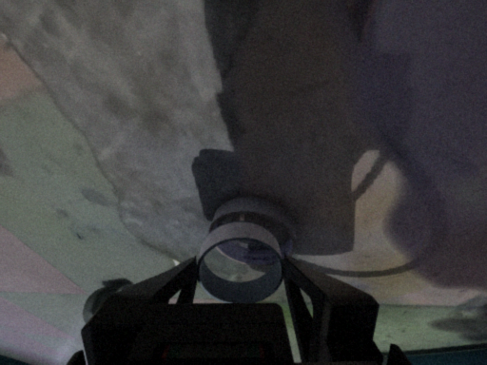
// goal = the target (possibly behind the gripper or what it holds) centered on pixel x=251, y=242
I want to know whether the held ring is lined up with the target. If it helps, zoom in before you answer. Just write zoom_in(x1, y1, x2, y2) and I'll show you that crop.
zoom_in(170, 160, 330, 320)
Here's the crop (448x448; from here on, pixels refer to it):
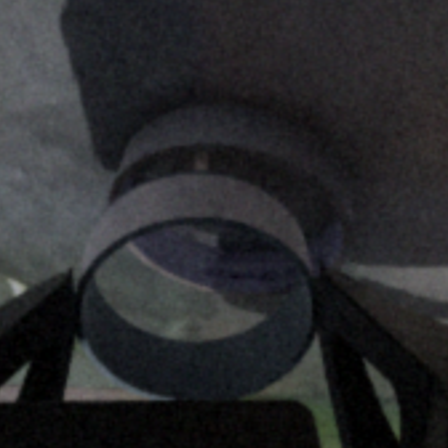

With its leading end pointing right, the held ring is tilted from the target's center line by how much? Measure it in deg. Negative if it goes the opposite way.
-9

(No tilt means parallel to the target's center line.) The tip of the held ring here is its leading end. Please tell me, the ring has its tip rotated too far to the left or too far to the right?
Too far to the left.

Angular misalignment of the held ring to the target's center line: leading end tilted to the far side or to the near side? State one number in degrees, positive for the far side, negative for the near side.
18

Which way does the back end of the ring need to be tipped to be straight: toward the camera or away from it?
The back end needs to be tipped away from the camera.

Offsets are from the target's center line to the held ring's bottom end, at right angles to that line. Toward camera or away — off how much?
5 mm toward the camera.
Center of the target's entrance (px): (227, 229)
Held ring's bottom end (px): (196, 263)
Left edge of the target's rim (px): (116, 206)
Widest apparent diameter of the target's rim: 228 px
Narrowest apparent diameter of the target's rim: 136 px
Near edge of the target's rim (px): (243, 154)
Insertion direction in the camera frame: [0.17, -0.63, 0.76]
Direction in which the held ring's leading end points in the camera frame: [-0.03, -0.39, 0.92]
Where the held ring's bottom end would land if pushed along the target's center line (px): (206, 214)
